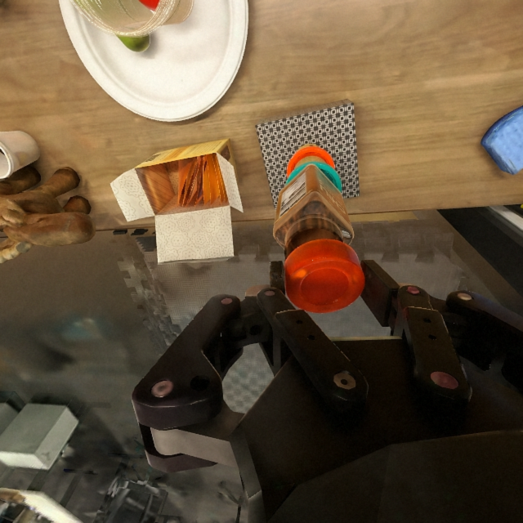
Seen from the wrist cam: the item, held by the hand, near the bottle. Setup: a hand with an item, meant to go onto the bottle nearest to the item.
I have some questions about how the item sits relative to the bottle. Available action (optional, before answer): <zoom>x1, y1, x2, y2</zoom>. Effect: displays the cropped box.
<zoom>240, 180, 370, 310</zoom>
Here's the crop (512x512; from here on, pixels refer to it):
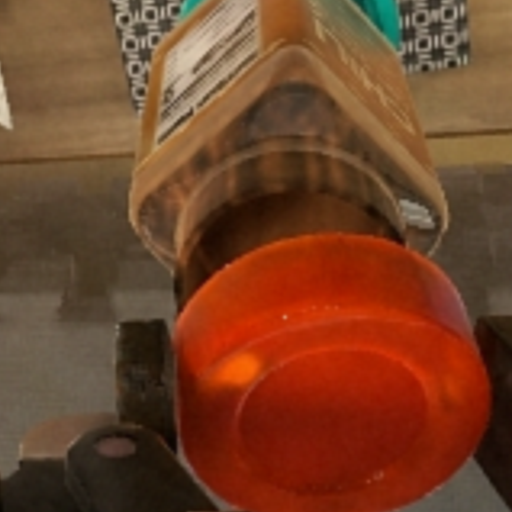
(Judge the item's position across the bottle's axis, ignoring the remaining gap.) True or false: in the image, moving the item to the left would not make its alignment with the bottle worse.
True
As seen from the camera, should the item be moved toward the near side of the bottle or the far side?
near
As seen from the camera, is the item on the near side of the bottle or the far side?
far
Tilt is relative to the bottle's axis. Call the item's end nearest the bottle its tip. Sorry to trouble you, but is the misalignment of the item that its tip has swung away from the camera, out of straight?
No
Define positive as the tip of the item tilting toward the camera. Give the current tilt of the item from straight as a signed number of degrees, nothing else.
7
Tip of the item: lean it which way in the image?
Right
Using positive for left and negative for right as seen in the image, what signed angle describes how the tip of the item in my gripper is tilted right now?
5°
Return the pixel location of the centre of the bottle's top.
(291, 289)
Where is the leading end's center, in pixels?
(316, 354)
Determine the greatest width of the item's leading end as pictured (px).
300 px
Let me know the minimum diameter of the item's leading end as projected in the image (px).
221 px
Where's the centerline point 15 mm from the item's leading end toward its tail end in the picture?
(333, 424)
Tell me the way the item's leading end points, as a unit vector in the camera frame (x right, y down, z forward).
[0.00, -0.64, 0.77]
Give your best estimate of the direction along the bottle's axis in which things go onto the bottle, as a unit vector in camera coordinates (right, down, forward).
[0.11, -0.55, 0.83]
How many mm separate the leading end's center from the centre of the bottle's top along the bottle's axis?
12.2 mm
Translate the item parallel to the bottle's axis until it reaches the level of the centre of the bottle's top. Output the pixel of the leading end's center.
(312, 310)
